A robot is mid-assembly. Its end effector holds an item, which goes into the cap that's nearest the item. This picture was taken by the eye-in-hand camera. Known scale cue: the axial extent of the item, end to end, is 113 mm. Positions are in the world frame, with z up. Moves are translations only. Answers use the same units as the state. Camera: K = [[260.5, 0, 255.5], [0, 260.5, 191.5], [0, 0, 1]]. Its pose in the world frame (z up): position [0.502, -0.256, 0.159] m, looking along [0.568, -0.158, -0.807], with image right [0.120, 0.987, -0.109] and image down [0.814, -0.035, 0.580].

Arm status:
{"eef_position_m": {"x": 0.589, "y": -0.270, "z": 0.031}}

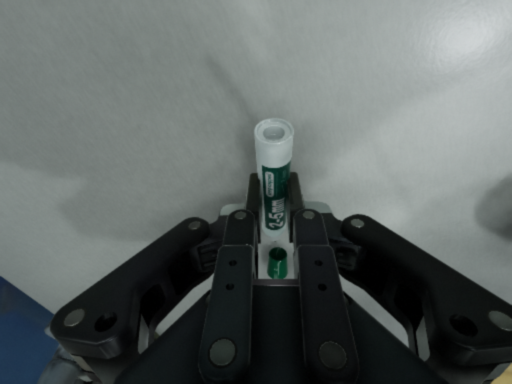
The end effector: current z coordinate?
0.031
